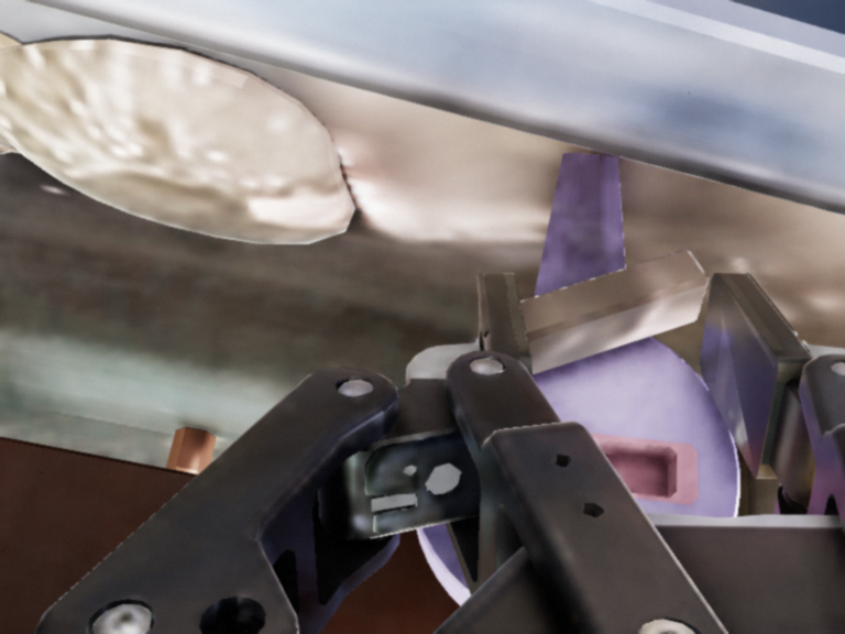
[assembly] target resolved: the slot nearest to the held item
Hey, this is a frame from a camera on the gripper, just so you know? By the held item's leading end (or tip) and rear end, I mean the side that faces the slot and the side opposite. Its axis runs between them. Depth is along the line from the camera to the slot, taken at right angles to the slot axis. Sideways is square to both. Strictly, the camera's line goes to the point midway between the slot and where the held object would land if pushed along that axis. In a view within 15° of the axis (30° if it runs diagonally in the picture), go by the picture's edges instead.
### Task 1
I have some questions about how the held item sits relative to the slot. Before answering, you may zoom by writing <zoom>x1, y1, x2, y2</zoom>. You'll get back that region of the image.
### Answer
<zoom>365, 150, 845, 630</zoom>
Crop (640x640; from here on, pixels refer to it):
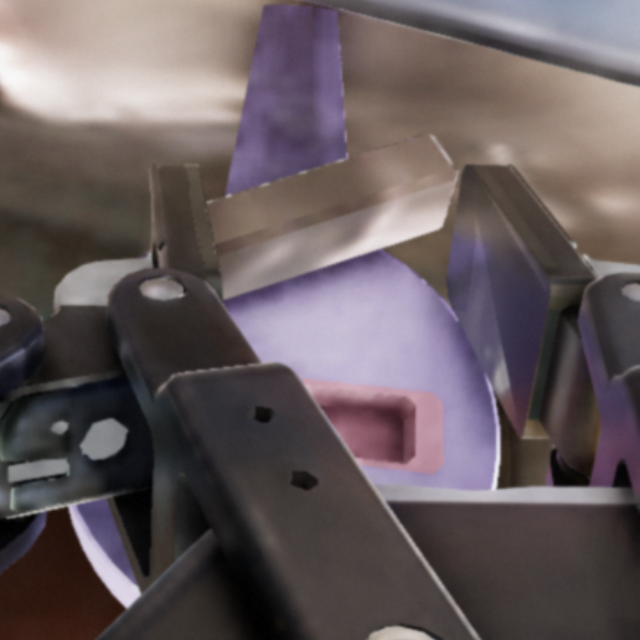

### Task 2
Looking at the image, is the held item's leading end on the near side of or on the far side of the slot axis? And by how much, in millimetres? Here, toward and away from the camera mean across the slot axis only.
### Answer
far side, 25 mm

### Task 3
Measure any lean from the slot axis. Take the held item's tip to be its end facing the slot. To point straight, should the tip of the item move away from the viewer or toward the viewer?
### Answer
away

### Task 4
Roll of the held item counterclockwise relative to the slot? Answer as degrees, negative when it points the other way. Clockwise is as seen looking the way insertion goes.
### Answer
+27.6

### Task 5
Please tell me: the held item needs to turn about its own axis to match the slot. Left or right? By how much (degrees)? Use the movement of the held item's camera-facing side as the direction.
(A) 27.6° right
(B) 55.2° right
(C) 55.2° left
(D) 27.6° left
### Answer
D

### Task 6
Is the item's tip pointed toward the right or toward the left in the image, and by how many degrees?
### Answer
Toward the right, 3.0°

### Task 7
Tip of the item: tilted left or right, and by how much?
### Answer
Right by 3.0°

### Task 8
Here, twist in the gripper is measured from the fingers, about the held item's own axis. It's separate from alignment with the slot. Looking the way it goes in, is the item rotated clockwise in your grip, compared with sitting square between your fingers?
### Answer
No

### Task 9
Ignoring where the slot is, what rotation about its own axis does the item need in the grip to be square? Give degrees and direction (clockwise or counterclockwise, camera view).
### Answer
20.9° clockwise

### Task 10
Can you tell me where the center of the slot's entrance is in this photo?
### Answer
(273, 414)

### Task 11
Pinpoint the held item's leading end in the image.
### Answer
(315, 245)

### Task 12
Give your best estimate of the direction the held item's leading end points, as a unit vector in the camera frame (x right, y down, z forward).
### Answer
[0.04, 0.58, 0.81]

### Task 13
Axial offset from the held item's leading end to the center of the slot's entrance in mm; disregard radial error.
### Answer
4 mm

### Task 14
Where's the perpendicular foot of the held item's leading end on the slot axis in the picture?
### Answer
(276, 406)

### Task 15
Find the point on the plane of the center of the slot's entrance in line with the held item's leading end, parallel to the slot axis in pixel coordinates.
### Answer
(312, 255)
